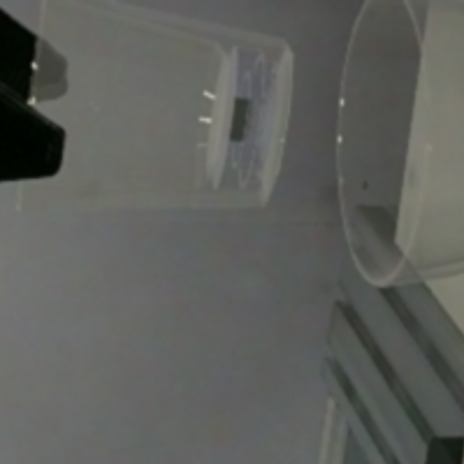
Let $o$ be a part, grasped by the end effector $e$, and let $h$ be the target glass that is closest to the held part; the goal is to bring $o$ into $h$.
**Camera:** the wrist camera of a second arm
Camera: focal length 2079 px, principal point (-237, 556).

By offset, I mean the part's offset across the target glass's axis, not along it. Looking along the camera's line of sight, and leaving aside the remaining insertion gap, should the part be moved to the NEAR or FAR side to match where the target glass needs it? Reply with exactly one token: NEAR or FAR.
NEAR
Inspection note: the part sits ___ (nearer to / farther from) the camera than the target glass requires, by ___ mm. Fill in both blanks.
Farther from, 11 mm
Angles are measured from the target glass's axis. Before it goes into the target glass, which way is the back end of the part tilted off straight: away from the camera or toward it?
The back end is tilted 7° away from the camera.
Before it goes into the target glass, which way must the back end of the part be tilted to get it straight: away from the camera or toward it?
The back end must be tilted 7° toward the camera.
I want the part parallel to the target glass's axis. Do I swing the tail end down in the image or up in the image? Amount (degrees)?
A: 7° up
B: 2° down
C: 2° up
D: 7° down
D
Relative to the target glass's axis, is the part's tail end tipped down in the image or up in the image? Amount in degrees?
7° up
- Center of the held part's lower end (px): (277, 123)
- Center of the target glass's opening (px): (380, 136)
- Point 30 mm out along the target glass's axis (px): (270, 140)
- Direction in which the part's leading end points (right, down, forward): [0.99, 0.12, -0.09]
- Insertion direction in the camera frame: [1.00, -0.03, 0.00]
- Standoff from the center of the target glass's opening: 25 mm
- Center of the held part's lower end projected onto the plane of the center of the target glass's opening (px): (368, 120)
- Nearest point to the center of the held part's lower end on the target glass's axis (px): (287, 140)
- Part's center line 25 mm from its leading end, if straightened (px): (187, 126)
